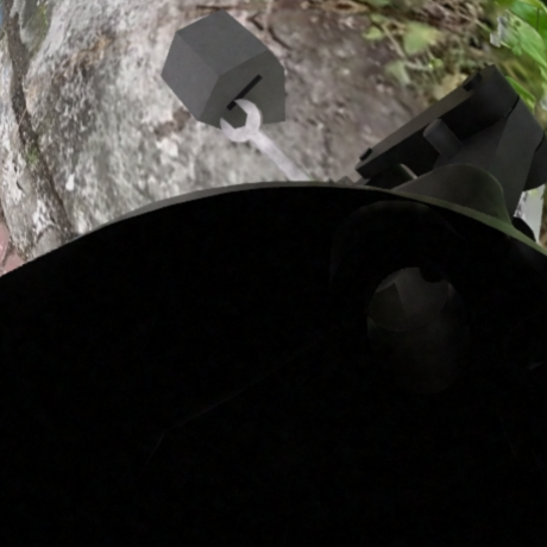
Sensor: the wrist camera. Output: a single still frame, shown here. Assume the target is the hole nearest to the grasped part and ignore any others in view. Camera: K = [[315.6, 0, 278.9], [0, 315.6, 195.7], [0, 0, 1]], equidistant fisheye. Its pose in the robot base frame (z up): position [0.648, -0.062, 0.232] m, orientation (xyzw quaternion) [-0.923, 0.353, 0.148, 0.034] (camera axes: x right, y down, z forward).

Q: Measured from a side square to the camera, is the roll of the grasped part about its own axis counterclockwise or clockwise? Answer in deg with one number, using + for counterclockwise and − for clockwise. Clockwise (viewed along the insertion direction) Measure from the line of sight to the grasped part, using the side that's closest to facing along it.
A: 11.7
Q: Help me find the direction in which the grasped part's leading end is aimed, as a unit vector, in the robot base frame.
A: [-0.06, 1.00, 0.07]
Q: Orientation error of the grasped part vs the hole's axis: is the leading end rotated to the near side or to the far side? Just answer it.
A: Near side
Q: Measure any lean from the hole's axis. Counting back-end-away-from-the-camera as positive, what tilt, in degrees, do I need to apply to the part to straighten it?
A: -3.3 degrees
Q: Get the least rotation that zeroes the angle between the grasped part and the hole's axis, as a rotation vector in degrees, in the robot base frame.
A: [-4, 0, -3]
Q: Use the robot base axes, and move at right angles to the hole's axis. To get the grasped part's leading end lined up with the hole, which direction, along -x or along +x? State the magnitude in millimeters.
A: +x, 11.5 mm
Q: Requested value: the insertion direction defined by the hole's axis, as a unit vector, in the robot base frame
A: [0.00, 1.00, 0.00]
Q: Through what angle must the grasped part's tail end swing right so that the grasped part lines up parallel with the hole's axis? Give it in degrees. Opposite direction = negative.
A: -4.0
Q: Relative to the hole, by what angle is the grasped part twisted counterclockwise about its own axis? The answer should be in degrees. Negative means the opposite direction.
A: 3.4
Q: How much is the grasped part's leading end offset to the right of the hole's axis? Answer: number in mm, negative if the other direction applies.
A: -11.7
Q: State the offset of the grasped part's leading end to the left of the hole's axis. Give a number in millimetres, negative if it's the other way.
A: 11.7
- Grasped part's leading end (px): [228, 108]
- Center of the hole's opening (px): [243, 92]
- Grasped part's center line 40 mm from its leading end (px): [281, 159]
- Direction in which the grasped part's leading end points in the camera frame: [-0.70, -0.70, 0.12]
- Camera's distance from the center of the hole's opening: 17.1 cm
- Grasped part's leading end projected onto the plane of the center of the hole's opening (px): [227, 107]
